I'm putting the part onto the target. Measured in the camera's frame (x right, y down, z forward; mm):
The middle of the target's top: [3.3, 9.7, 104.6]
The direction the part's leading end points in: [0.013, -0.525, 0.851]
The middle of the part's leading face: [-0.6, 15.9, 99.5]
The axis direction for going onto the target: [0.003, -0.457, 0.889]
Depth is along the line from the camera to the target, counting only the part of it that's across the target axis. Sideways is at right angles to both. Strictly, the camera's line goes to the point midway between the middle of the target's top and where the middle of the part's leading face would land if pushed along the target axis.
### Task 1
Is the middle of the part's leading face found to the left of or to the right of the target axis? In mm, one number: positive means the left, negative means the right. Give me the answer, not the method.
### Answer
4
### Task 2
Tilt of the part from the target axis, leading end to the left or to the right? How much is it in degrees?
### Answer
right, 1°
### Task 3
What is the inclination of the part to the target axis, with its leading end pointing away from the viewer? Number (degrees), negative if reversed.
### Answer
-4
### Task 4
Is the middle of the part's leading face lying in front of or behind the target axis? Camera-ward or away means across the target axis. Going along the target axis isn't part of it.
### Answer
behind
